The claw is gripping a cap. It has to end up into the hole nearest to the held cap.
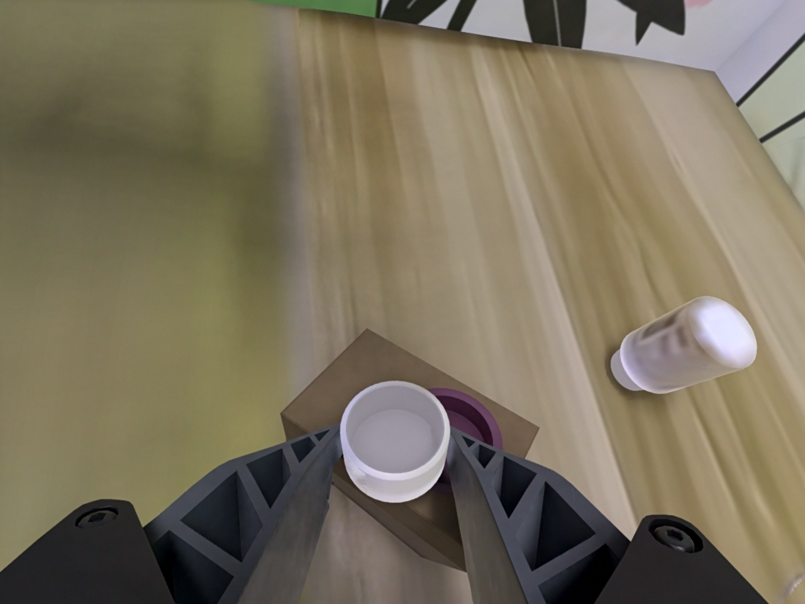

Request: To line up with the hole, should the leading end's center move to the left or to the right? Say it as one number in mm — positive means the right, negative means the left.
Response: 13.4

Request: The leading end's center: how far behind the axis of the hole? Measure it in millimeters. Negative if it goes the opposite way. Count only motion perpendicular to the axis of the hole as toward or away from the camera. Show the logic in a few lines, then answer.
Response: Leading end at x=394, y=451, hole at x=446, y=436
Gap along the axis ≈ 12.1 mm
Pushed straight in, it lands at x=392, y=470
Its miss has a component of 47.5 px toward the viewer
Scale that way ≈ 3.11 px/mm
Offset = 47.5 / 3.11 = 15.3 mm
Answer: -15.3

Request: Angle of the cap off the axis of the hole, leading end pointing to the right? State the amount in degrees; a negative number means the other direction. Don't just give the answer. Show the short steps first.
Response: Leading end at x=394, y=451
10 mm back along its center line: x=395, y=433
If it were straight, that would be at x=397, y=433
The difference has a component of 2.3 px to the left
At about 3.9 px/mm, that's 2.3 / 3.9 = 0.6 mm
Its tail end leans asin(0.6 / 10) = 3° that way, so its leading end points to the right
Answer: 3
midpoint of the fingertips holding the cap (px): x=395, y=431
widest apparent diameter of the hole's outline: 97 px
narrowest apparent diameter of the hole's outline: 85 px
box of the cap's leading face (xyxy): [344, 407, 445, 503]
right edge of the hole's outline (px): x=492, y=448
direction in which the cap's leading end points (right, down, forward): [-0.02, 0.72, 0.70]
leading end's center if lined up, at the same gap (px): x=452, y=416
